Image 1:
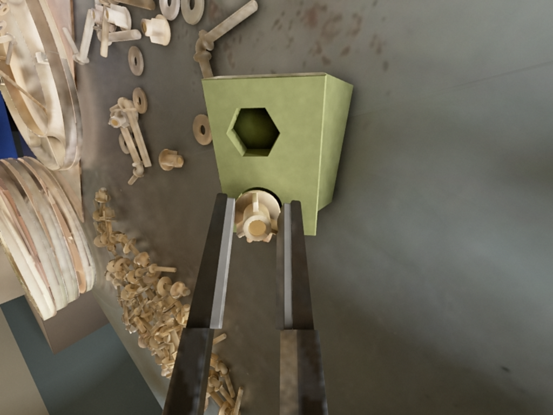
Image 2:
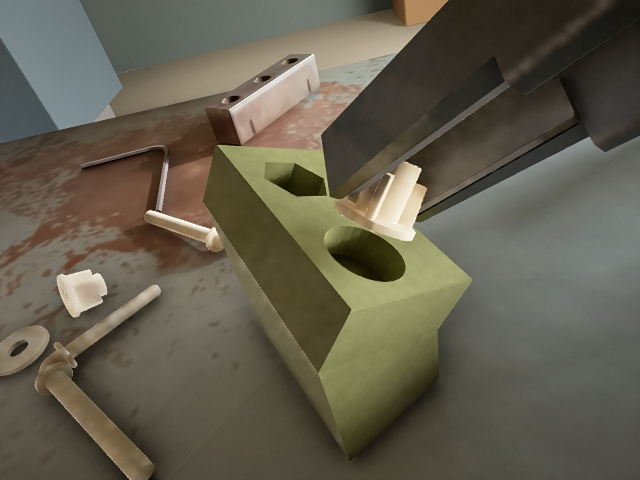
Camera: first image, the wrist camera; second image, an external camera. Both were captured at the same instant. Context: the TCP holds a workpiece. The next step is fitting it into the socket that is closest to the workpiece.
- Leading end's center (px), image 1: [256, 212]
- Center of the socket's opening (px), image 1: [259, 207]
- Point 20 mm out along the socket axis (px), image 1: [252, 230]
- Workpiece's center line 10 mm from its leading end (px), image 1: [256, 220]
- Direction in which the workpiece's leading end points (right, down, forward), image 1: [-0.10, -0.35, 0.93]
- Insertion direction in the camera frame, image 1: [0.11, -0.54, 0.84]
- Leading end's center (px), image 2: [372, 222]
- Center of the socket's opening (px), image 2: [365, 251]
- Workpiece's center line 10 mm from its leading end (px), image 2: [386, 189]
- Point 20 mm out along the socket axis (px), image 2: [394, 192]
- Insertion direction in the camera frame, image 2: [-0.33, 0.79, 0.52]
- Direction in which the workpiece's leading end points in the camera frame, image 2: [-0.37, 0.89, 0.25]
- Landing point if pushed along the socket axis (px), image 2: [360, 246]
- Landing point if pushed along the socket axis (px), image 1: [259, 203]

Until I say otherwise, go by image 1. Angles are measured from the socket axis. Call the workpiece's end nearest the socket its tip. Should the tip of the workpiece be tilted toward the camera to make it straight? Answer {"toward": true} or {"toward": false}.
{"toward": true}

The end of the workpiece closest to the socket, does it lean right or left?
It leans left.

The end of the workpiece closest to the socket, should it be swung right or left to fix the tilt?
It should be swung right.

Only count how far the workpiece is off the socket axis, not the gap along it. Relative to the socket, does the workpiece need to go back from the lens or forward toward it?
Back from the lens, 2 mm.

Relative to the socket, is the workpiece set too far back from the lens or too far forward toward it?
Too far forward toward the lens, 2 mm.
